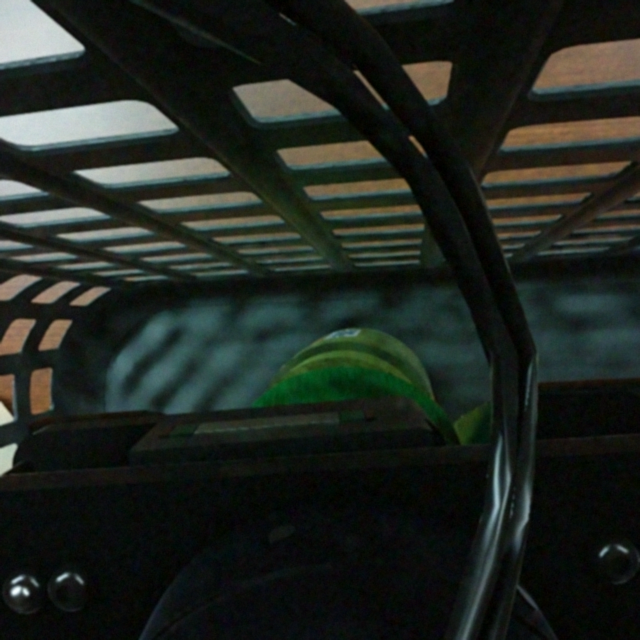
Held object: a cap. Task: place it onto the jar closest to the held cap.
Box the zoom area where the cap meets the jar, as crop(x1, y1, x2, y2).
crop(180, 250, 560, 630)
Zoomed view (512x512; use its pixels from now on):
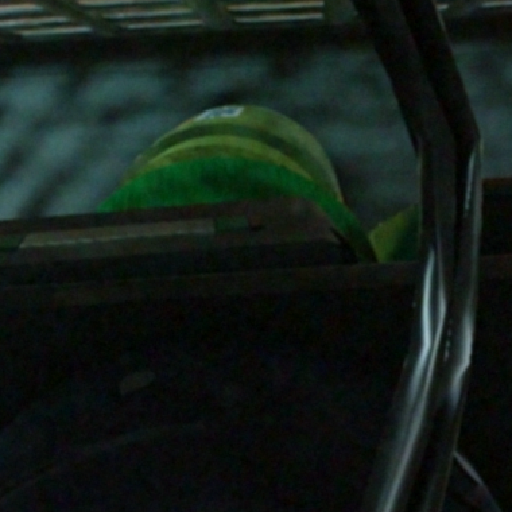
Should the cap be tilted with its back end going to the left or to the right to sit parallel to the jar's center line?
Left
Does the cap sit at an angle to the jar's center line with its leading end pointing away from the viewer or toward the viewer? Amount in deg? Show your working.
Leading end at [221, 300]
10 mm back along its center line: [222, 331]
If it were straight, that would be at [215, 317]
The difference has a component of 11.4 px away from the viewer
At about 4.86 px/mm, that's 11.4 / 4.86 = 2.3 mm
Its back end leans asin(2.3 / 10) = 13° that way, so its leading end points toward the viewer
So: Toward, 13 deg
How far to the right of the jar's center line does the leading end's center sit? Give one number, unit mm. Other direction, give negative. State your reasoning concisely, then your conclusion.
Leading end at [221, 300], jar at [215, 266]
Gap along the axis ≈ 23.5 mm
Pushed straight on, it lands at [231, 267]
Its miss has a component of 15.5 px to the right
Scale that way ≈ 4.14 px/mm
Offset = 15.5 / 4.14 = 3.7 mm
So: 3.7
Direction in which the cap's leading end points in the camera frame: [0.02, -0.35, 0.94]
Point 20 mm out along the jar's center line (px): [204, 293]
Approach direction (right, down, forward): [0.15, -0.06, 0.99]
